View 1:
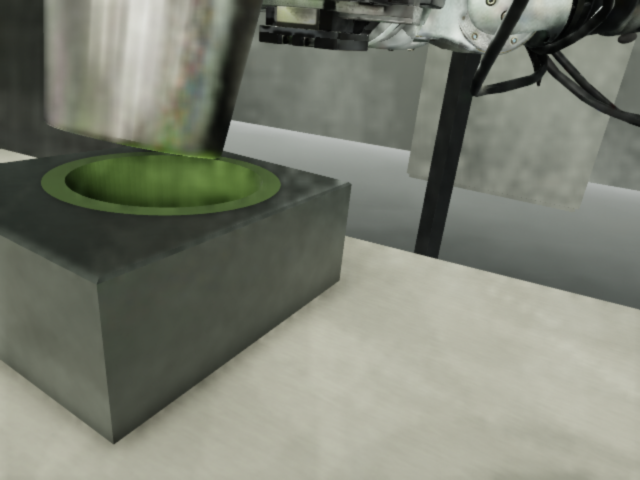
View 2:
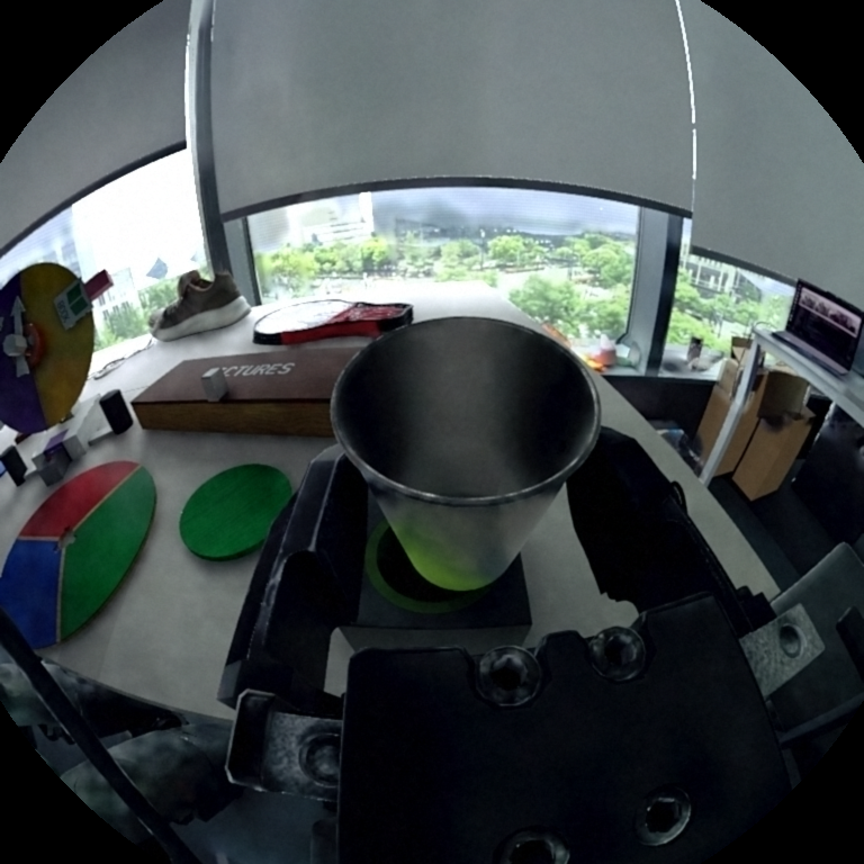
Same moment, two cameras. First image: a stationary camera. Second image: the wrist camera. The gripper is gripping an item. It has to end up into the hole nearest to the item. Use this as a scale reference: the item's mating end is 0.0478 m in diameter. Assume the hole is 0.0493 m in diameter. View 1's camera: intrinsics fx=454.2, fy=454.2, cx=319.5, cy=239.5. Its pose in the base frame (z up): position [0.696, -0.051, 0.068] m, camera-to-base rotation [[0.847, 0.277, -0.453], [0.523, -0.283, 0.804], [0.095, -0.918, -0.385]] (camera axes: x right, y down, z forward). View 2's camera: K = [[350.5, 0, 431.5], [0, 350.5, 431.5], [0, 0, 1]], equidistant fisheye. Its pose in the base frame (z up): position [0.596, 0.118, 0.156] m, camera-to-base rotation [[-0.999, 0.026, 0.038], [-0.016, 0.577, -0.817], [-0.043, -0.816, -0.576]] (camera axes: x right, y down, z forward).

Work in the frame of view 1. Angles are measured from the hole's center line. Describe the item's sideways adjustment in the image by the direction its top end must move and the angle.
Left, 10°
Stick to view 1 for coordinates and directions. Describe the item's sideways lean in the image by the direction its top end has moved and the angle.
Right, 10°
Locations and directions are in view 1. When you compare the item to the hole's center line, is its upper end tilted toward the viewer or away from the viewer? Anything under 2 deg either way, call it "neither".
Away
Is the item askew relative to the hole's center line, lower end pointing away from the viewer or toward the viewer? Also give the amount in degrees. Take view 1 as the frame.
Toward, 8 deg
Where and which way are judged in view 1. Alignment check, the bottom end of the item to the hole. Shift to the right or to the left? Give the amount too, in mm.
Right, 7.5 mm
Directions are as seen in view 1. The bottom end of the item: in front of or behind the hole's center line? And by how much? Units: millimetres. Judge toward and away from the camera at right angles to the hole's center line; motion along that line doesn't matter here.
Behind, 8.7 mm
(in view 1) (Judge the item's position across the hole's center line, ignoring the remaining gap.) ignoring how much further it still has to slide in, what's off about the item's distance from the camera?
it's too far
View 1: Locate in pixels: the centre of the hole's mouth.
(169, 176)
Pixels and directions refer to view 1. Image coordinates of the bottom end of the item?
(138, 141)
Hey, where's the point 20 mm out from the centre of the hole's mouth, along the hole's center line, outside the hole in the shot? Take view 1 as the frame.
(167, 99)
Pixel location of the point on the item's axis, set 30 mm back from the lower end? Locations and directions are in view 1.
(154, 26)
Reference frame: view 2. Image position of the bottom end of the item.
(461, 539)
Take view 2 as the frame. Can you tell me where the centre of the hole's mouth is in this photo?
(434, 550)
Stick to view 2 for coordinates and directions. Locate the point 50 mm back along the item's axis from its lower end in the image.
(464, 468)
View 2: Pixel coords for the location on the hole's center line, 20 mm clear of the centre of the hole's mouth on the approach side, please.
(431, 521)
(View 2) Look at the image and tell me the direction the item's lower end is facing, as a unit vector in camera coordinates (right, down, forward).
[0.05, 0.66, 0.75]
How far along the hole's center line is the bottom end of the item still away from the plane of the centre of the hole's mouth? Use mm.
7.4 mm
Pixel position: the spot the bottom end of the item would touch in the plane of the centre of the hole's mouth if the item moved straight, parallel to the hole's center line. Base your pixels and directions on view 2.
(461, 549)
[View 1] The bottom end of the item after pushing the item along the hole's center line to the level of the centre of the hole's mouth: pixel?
(140, 168)
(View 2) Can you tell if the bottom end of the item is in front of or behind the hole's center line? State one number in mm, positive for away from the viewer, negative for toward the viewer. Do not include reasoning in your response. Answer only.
0.2
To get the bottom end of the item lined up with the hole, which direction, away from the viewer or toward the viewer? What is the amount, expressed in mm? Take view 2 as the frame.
Toward, 0.2 mm
